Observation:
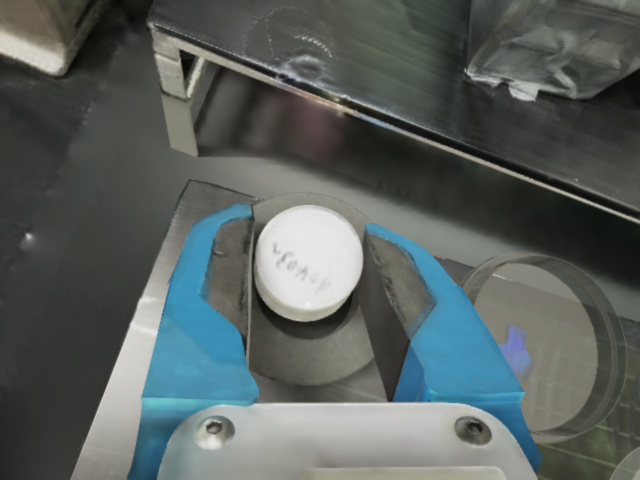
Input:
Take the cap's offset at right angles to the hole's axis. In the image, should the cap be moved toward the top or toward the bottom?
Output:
Bottom

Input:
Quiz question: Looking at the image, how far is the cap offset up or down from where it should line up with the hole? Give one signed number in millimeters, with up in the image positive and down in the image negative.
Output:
+4 mm

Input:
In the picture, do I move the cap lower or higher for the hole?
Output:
Move it lower in the picture.

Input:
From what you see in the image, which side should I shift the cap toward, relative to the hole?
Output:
The right

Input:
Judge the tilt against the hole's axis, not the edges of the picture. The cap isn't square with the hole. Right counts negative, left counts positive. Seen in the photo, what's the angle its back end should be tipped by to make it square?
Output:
-6.6°

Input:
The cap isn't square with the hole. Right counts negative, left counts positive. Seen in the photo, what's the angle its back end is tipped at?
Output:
6.6°

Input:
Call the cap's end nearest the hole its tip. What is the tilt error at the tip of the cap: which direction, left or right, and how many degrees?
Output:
Right, 6.6°
